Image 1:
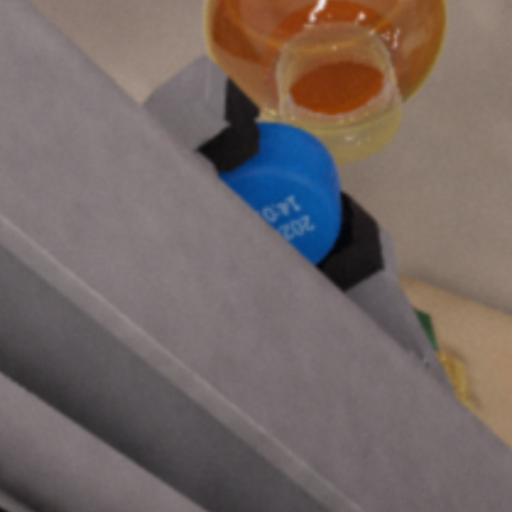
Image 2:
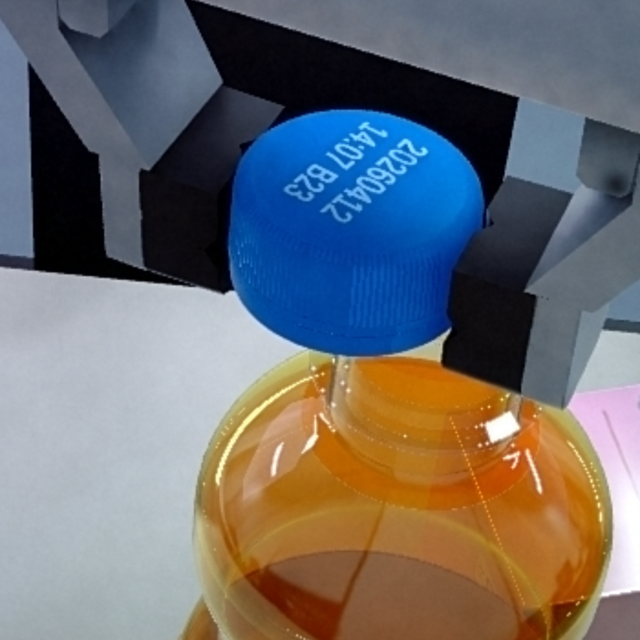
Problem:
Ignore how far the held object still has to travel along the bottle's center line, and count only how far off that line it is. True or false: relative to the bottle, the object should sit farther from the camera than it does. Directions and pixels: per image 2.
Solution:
True
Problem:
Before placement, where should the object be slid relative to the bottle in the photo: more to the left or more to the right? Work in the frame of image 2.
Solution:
It should be slid more to the right.
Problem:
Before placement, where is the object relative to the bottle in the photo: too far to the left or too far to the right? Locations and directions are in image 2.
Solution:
It's too far to the left.
